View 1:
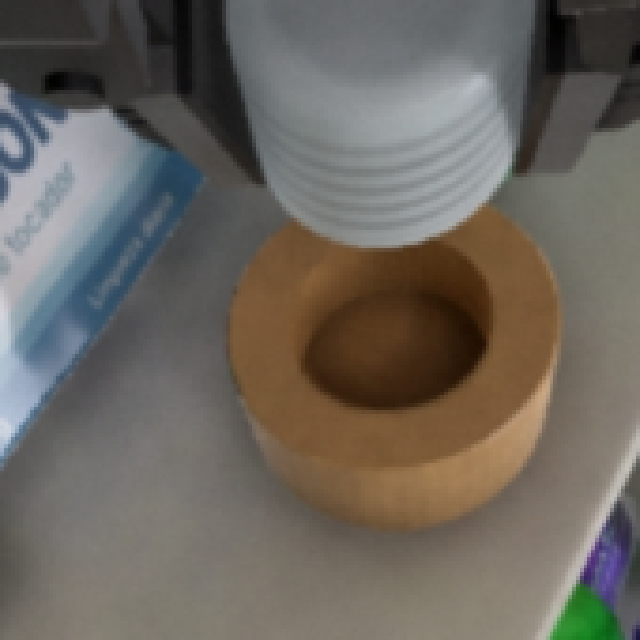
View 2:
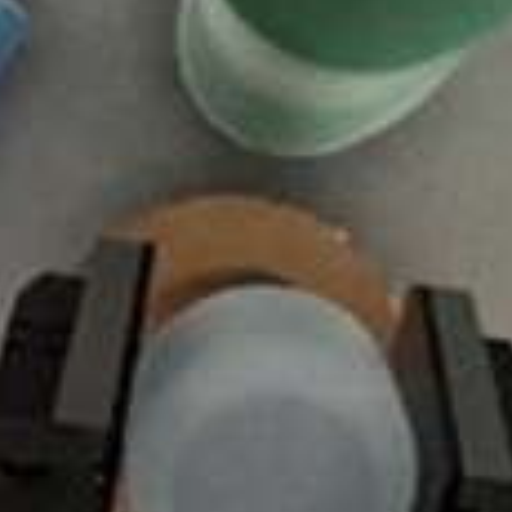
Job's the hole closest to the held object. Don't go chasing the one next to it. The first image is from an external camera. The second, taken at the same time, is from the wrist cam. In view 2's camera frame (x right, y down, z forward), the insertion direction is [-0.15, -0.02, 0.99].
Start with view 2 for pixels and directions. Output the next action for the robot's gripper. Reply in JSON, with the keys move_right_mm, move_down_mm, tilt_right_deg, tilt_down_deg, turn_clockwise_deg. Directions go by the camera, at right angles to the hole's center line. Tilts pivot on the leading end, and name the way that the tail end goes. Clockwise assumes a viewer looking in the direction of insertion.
{"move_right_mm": -1.9, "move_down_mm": 0.4, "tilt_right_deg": 1, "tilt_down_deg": -12, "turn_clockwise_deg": 0}
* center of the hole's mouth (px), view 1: (389, 319)
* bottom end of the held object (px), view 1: (387, 122)
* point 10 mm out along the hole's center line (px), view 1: (385, 277)
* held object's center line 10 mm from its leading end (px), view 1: (381, 63)
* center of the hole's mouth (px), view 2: (229, 378)
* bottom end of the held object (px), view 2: (262, 413)
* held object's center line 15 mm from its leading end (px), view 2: (268, 461)
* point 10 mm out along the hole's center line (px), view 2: (232, 388)
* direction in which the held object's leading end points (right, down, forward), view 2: [-0.13, -0.22, 0.97]
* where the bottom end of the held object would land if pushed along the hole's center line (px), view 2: (243, 375)
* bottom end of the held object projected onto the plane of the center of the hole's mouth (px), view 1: (401, 314)
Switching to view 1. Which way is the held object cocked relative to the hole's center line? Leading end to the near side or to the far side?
far side
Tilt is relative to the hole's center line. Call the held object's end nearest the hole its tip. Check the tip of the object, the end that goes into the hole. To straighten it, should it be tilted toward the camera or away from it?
Toward the camera
